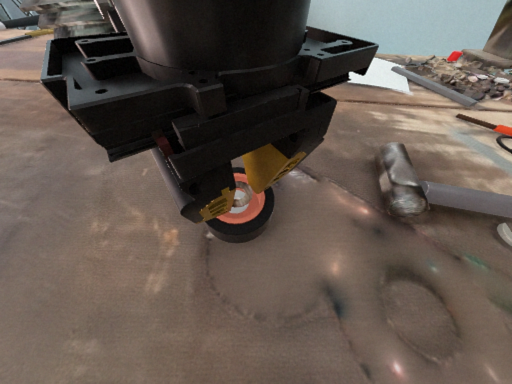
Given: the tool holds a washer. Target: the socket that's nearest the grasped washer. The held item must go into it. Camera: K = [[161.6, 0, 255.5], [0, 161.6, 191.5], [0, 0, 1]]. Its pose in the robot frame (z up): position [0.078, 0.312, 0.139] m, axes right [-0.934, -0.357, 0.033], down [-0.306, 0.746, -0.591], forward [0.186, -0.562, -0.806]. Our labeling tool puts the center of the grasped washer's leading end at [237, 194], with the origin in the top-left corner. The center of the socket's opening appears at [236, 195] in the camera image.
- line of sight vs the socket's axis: 35°
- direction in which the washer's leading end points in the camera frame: [-0.03, 0.57, 0.82]
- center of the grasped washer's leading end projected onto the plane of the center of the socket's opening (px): [237, 196]
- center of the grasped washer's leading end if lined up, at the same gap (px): [235, 193]
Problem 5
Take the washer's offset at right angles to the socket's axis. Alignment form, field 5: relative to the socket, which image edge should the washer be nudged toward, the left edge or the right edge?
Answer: Left edge
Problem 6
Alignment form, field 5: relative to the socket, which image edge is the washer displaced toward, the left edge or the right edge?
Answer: Right edge
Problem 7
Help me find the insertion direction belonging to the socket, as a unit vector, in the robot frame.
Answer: [0.00, 0.00, -1.00]
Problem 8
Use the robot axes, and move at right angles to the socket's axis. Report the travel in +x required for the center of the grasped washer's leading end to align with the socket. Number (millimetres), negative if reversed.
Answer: +1.9
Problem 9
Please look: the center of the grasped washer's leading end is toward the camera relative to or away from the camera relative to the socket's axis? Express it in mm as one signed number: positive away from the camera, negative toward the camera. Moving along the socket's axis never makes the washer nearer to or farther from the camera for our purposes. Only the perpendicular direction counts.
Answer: -1.4
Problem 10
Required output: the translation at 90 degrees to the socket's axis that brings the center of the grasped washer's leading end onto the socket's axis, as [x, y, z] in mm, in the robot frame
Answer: [1.9, -0.6, 0.0]
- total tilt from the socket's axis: 1°
